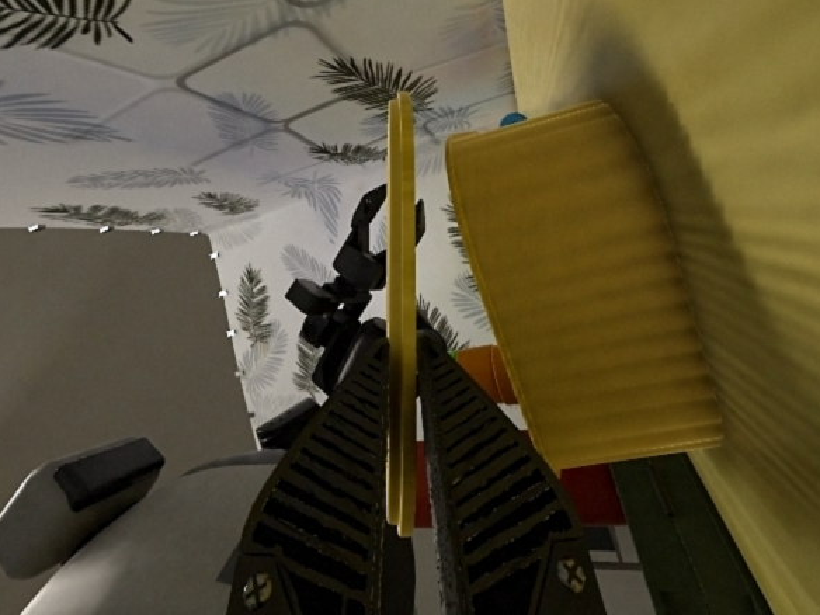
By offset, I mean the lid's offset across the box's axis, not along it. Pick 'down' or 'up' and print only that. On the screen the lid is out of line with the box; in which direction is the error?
down

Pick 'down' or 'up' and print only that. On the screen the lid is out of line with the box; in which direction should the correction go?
up

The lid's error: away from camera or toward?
Toward the camera.

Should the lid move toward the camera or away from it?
away

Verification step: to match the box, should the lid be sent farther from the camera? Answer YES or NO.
YES

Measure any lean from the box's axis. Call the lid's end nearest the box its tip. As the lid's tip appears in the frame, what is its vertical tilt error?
Tip tilted down

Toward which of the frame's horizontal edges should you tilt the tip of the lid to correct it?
Toward the top edge

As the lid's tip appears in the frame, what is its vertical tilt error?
Tip tilted down

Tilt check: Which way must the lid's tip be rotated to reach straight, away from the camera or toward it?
The tip must be rotated 24.8° toward the camera.
